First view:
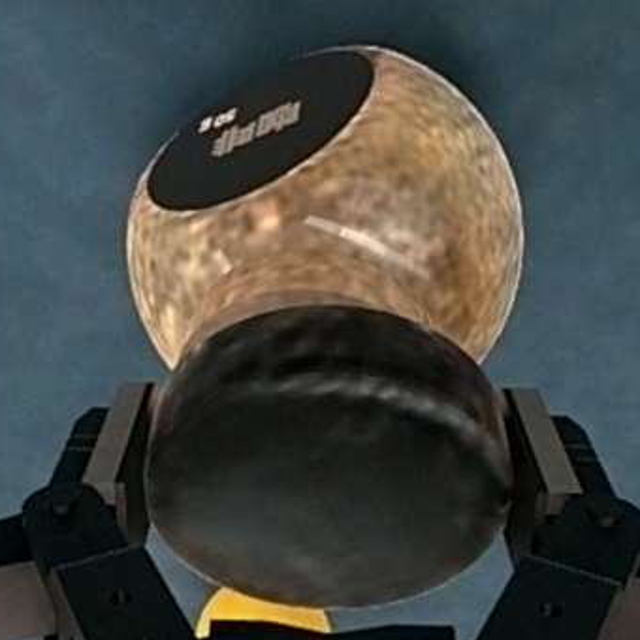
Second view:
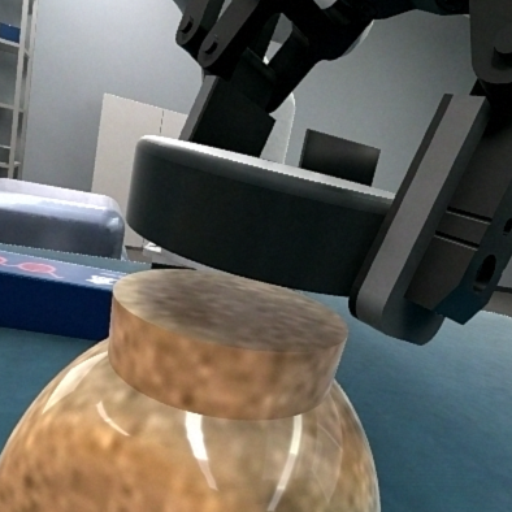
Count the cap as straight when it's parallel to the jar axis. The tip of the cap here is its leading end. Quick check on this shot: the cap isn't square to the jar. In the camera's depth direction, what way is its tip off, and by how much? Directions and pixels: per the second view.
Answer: Away from the camera, 3.3°
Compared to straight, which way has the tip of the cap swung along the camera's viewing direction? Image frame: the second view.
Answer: Away from the camera
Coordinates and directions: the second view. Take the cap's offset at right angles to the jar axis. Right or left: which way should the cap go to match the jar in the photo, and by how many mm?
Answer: Left, 6.1 mm
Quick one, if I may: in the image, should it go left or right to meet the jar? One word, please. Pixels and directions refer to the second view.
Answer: left
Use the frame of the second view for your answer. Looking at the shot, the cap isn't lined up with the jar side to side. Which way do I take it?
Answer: Left
